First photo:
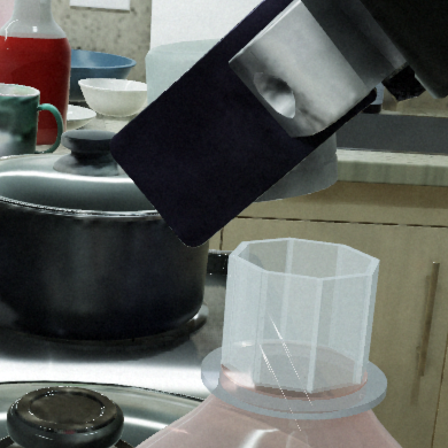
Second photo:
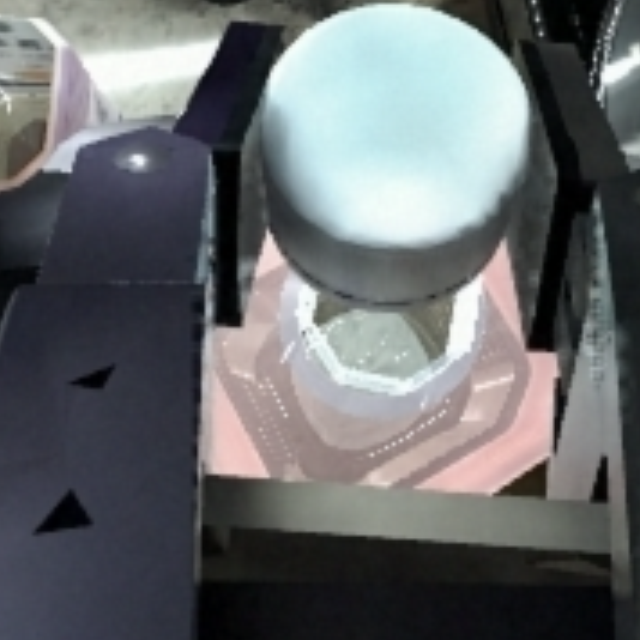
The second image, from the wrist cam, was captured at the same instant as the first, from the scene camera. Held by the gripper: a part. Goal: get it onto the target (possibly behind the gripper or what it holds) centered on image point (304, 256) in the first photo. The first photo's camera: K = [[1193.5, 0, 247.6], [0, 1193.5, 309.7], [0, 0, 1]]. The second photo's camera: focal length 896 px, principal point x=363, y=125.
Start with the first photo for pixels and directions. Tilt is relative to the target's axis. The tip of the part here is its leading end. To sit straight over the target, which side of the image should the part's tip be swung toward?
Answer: Left

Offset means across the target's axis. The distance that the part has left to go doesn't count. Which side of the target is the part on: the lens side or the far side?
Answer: the lens side

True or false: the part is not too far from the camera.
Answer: True

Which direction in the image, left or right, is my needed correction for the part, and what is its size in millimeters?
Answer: Right, 11.3 mm

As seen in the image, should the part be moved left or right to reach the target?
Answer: Right
